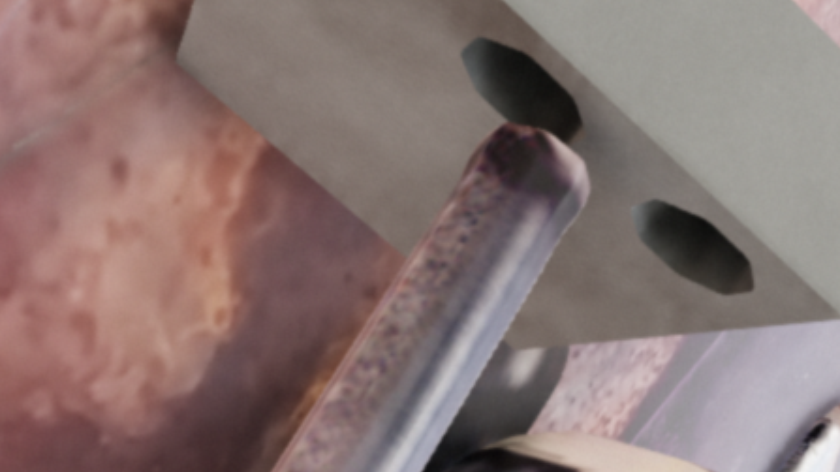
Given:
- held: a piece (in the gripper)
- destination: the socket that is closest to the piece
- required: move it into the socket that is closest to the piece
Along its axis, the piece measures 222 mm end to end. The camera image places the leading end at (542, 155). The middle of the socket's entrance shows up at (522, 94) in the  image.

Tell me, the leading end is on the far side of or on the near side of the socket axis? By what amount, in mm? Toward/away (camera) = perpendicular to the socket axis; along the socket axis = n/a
near side, 2.5 mm

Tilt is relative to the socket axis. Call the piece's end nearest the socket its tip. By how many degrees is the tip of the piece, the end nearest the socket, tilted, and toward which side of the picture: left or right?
5° to the left

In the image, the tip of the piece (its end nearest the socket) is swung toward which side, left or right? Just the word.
left

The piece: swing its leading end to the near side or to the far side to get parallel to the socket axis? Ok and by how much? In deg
near side, 9°

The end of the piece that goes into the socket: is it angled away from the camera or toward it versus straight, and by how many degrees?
Away from the camera, 9°

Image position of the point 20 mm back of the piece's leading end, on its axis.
(448, 308)

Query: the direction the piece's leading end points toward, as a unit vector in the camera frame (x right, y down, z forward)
[0.50, -0.82, 0.27]

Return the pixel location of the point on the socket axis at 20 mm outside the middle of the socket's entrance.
(410, 240)

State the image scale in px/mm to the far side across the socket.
3.9

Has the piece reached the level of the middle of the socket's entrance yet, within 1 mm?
no

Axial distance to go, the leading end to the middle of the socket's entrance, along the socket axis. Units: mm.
4.9 mm

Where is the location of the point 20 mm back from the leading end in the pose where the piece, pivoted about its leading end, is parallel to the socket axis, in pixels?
(428, 305)

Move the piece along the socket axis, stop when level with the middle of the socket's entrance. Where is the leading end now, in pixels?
(570, 119)
